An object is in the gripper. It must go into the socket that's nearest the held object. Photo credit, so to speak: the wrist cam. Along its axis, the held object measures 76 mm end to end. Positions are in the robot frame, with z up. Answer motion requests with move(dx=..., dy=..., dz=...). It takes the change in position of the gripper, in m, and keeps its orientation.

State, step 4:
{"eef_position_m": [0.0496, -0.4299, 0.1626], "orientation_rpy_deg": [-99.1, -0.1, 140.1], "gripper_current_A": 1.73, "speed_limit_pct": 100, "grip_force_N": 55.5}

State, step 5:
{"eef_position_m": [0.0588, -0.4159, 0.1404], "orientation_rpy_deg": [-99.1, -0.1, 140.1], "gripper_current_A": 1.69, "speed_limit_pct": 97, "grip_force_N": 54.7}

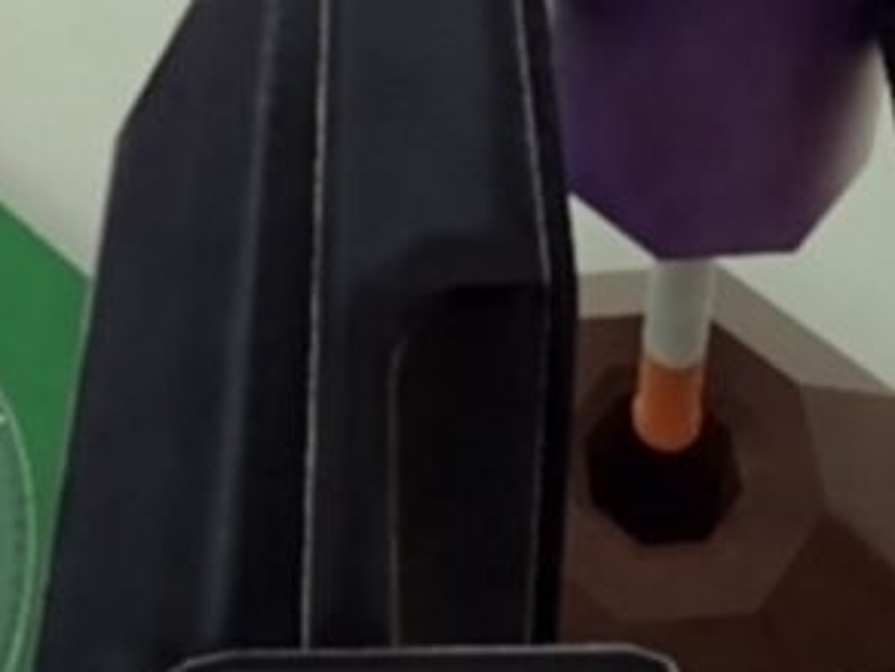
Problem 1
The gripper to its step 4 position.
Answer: move(dx=-0.0092, dy=-0.0140, dz=0.0222)
